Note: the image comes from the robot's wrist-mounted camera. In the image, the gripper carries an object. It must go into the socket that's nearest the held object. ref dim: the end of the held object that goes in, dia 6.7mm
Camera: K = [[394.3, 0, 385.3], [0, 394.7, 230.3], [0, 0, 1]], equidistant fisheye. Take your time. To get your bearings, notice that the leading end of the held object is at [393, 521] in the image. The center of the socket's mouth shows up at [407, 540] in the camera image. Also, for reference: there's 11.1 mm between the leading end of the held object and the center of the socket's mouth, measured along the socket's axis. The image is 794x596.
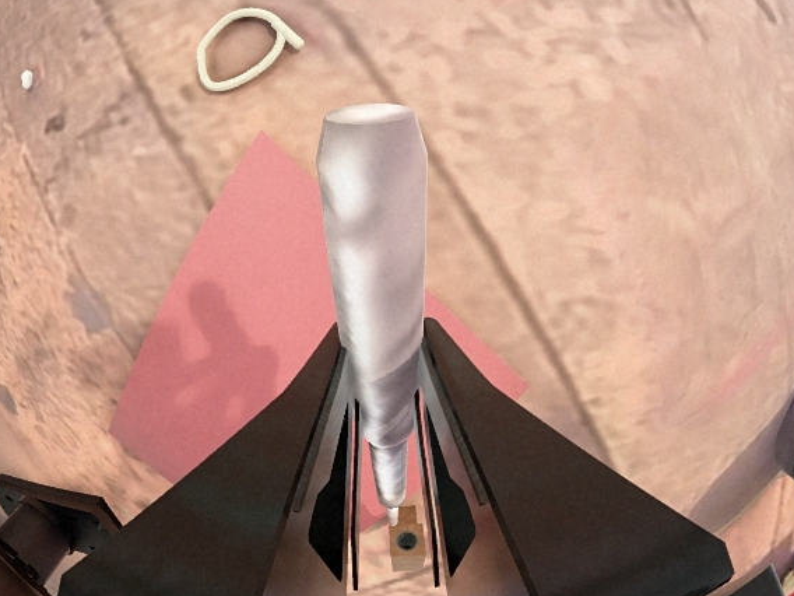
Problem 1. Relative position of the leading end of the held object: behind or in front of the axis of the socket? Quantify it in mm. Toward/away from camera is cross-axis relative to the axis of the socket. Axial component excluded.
Behind, 7 mm
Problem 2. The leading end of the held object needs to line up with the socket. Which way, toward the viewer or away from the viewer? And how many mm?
Toward, 7 mm
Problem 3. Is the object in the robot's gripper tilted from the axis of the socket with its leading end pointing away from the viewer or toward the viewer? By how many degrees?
0°
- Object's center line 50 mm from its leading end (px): [390, 482]
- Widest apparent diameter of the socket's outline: 20 px
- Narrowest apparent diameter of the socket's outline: 17 px
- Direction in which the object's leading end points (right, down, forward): [0.03, 0.86, 0.50]
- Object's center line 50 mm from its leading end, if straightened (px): [390, 483]
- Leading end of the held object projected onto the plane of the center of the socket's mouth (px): [393, 528]
